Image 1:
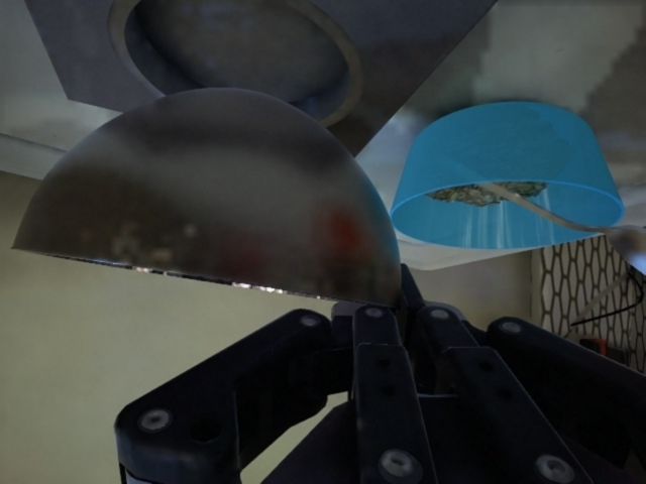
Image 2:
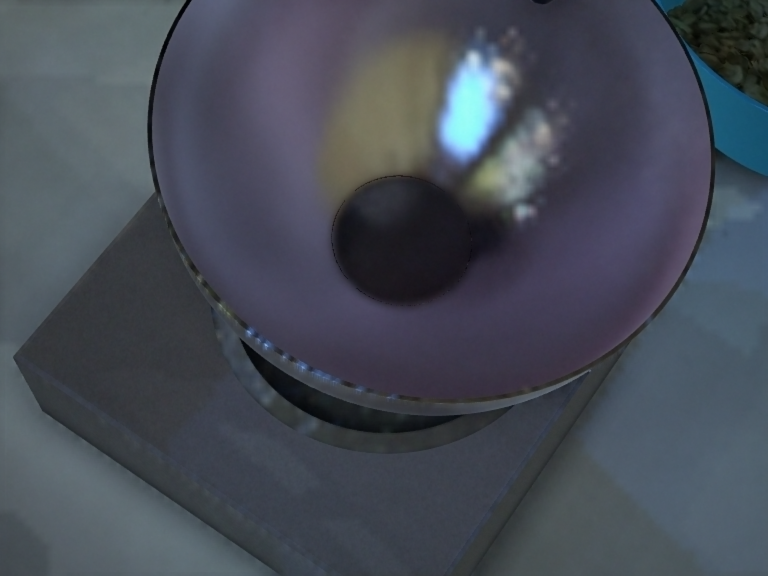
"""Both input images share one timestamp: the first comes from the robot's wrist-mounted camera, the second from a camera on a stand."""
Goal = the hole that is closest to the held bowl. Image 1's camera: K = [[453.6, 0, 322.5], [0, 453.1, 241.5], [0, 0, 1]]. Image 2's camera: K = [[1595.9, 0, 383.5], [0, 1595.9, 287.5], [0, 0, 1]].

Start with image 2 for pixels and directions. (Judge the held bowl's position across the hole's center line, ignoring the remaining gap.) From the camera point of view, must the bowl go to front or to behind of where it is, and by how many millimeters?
To front, 5.9 mm

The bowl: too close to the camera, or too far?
Too far

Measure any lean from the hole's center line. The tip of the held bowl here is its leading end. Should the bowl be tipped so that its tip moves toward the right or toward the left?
Its tip should move toward the right.

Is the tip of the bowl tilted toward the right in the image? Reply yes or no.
no

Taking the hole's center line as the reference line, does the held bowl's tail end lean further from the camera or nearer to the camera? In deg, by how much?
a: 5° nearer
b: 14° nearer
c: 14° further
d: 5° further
a

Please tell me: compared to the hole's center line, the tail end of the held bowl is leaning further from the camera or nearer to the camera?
Nearer
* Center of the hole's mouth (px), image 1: (241, 73)
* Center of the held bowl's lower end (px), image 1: (254, 111)
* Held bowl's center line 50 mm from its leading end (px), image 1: (228, 246)
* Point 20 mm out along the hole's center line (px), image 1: (232, 121)
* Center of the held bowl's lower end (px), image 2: (402, 240)
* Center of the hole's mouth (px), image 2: (387, 285)
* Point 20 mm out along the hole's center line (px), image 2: (387, 250)
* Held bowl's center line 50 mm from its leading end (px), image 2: (428, 154)
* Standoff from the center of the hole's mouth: 0.0140 m
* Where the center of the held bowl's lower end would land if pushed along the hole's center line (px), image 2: (402, 265)
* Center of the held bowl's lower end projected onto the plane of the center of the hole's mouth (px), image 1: (260, 78)

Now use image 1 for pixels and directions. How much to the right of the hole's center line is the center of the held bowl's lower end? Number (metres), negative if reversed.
0.0071

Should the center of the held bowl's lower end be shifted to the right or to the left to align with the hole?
Left
